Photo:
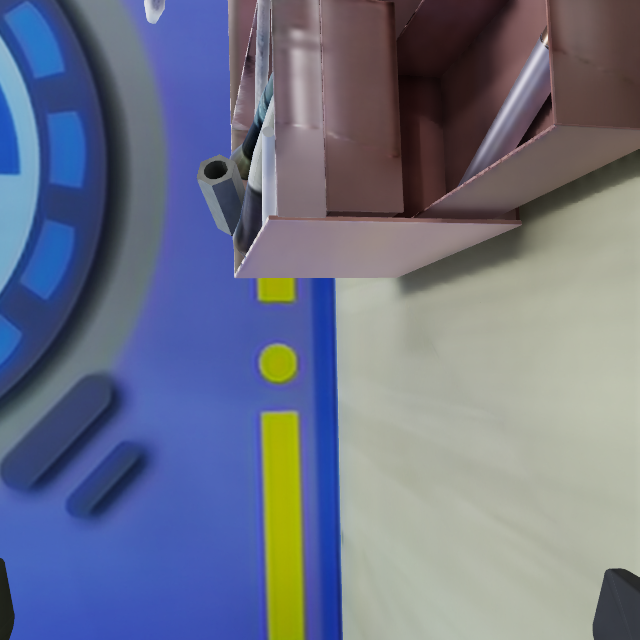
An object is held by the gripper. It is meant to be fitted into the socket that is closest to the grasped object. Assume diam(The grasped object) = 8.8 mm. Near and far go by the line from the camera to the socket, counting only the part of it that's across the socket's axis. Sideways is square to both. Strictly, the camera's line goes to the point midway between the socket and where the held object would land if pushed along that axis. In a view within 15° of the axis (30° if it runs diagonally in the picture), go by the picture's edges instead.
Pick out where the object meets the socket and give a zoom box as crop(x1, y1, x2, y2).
crop(50, 0, 290, 240)
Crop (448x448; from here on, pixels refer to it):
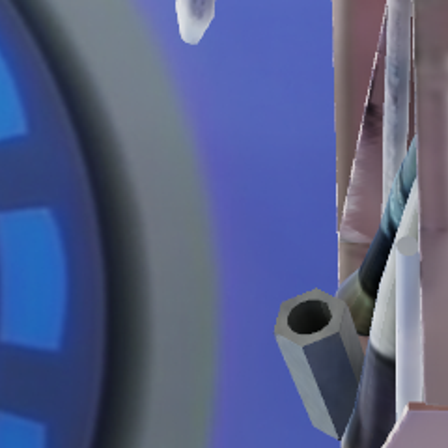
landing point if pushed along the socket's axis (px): (299, 316)
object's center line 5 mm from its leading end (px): (192, 19)
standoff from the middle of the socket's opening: 94.6 mm
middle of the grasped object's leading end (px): (189, 39)
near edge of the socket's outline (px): (315, 332)

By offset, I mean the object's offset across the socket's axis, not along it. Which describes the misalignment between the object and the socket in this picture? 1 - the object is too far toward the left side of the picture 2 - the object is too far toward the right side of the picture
1

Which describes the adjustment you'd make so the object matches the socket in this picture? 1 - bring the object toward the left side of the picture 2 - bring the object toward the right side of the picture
2

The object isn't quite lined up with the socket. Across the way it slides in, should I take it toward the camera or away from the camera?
toward

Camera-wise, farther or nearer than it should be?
Farther
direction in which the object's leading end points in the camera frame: [-0.34, 0.56, 0.75]
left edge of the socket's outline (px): (287, 324)

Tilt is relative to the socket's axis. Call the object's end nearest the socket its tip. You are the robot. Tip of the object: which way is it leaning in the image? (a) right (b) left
b

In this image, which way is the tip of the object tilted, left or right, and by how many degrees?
Left, 27.9 degrees
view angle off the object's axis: 59.6 degrees
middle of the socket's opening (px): (309, 316)
